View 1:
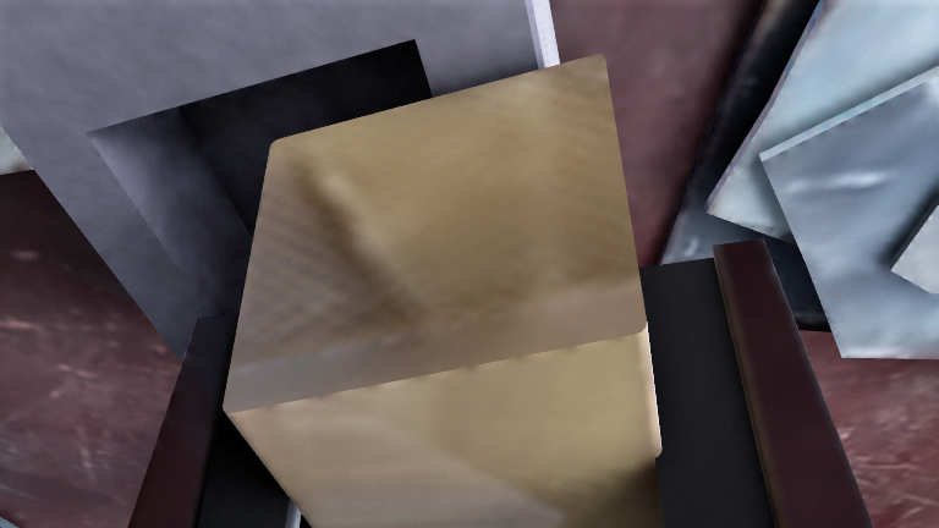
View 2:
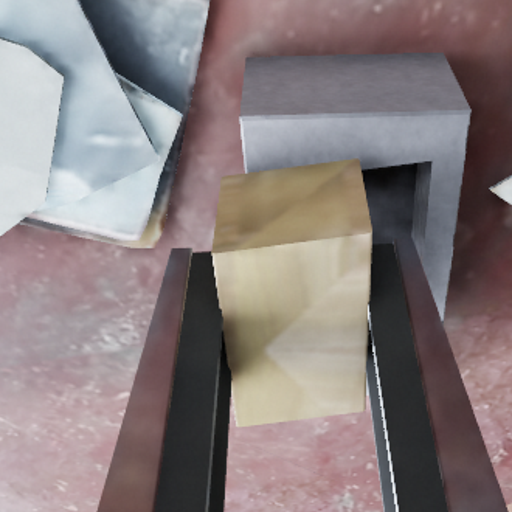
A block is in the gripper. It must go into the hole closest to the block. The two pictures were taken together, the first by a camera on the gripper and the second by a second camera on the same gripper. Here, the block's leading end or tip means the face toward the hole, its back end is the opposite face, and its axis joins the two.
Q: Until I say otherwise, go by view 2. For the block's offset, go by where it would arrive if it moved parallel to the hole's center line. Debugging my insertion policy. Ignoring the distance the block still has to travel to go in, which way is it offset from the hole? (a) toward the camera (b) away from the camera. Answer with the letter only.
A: a
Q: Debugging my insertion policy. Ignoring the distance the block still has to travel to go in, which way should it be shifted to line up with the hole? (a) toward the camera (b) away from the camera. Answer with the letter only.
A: b
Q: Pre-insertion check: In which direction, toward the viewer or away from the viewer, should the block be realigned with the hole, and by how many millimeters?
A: Away from the viewer, 3.6 mm
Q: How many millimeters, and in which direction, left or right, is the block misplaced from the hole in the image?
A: 15.6 mm, left
